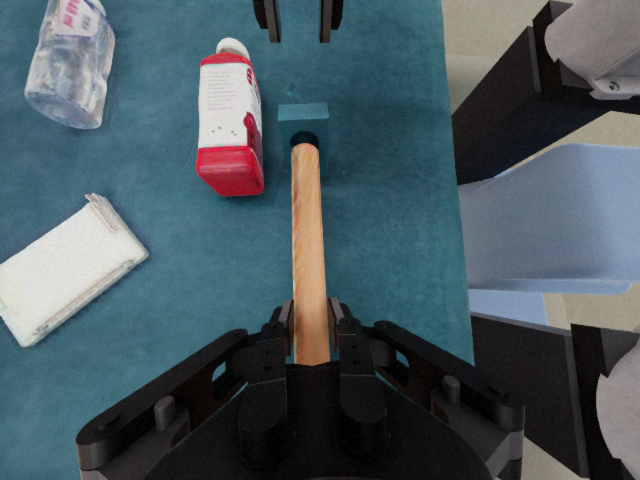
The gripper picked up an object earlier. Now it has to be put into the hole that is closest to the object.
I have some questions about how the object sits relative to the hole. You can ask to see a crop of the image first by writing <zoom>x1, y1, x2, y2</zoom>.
<zoom>230, 70, 380, 220</zoom>
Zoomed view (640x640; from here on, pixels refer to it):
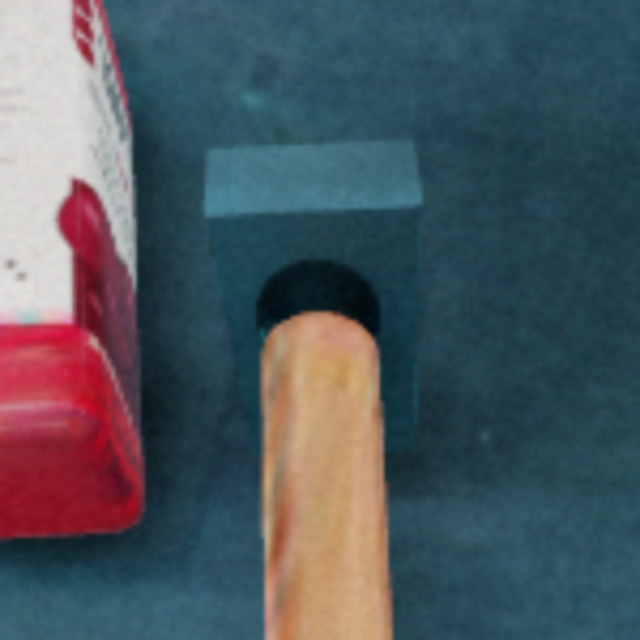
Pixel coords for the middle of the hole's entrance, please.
(318, 318)
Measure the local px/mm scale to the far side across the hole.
3.7
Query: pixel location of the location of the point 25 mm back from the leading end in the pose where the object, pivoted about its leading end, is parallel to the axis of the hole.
(322, 431)
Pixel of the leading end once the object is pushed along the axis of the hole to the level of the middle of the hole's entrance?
(318, 312)
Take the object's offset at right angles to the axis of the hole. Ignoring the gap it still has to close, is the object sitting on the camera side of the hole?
Yes
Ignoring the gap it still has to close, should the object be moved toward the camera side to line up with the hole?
No
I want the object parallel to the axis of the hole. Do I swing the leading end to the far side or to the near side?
far side
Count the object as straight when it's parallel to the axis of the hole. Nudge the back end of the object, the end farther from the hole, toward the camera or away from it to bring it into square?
Toward the camera
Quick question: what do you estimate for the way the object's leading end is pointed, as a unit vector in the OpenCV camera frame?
[-0.05, -0.96, 0.27]
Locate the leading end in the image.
(319, 351)
